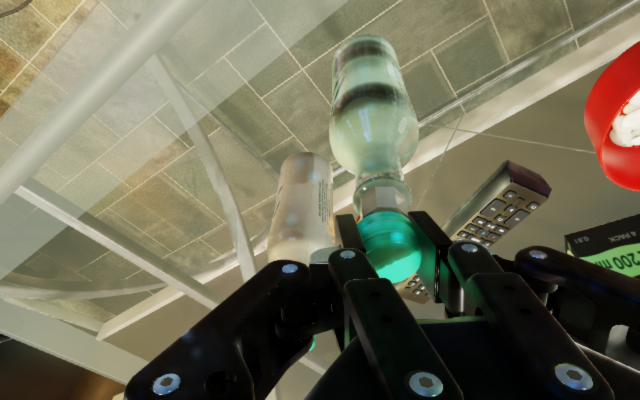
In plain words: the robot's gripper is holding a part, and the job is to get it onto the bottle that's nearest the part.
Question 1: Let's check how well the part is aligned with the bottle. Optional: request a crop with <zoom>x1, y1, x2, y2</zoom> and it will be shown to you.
<zoom>330, 190, 430, 290</zoom>
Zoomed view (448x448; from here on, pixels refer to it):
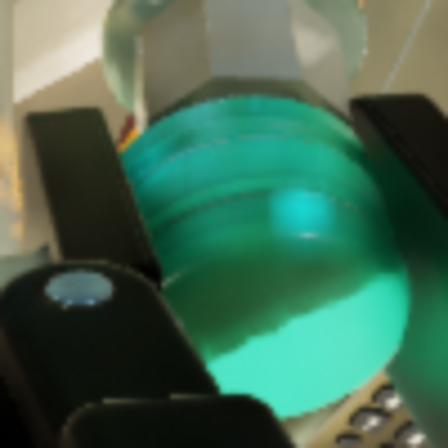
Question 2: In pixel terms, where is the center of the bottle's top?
(246, 153)
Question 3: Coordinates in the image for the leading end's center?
(232, 197)
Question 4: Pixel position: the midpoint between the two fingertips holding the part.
(222, 192)
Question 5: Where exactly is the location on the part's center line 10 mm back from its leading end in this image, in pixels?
(252, 278)
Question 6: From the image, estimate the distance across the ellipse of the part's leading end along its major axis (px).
284
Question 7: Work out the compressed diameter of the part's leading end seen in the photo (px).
192
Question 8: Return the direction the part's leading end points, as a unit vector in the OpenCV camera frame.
[-0.06, -0.65, 0.76]
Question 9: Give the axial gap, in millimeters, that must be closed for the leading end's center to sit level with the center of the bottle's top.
5.1 mm
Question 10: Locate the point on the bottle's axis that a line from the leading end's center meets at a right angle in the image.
(251, 192)
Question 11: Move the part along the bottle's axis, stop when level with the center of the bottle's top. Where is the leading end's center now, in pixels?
(227, 157)
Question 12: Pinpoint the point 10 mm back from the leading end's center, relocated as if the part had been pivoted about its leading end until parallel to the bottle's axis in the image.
(242, 280)
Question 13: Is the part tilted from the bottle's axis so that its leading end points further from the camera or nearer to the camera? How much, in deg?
0°
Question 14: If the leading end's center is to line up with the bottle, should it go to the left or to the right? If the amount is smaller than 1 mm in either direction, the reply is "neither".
Right
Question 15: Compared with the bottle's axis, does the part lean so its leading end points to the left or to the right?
Left
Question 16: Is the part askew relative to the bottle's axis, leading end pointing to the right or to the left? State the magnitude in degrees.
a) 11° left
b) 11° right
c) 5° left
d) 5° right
c
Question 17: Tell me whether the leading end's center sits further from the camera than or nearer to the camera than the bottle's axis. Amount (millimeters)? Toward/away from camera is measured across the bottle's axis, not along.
0.3 mm further
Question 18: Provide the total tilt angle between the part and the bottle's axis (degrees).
5
